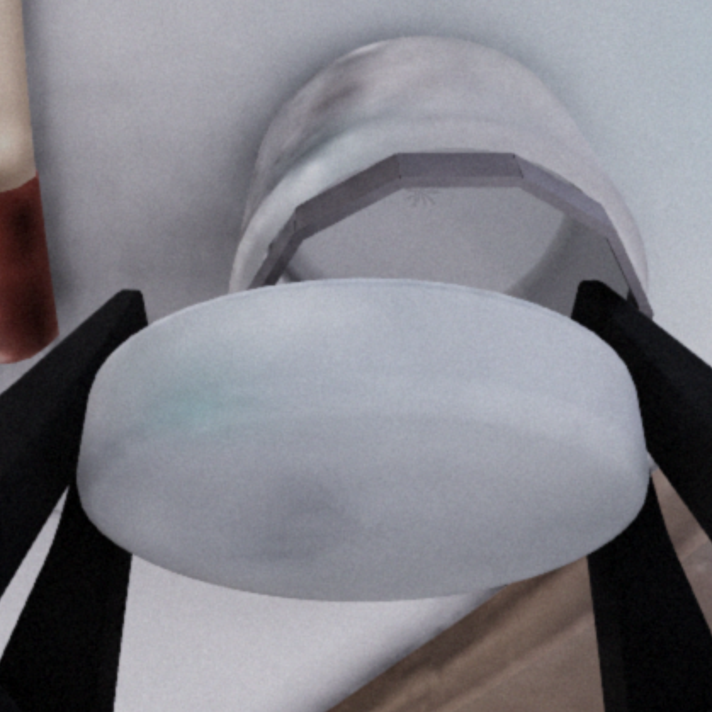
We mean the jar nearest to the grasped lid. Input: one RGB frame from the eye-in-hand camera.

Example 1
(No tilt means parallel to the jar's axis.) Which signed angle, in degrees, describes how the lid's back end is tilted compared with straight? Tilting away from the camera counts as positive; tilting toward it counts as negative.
+22°
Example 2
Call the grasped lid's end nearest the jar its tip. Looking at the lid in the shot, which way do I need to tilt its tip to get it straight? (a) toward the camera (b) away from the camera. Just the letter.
b
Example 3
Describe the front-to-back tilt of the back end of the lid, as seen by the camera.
Leaning away from the camera
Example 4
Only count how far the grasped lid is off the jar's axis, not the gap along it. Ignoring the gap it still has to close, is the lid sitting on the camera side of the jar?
Yes
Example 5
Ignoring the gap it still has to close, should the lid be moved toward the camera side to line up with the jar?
No
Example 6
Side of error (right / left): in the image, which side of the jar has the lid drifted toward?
Left
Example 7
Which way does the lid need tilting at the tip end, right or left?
Left
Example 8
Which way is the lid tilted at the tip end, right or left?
Right
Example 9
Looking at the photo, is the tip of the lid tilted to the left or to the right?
To the right.
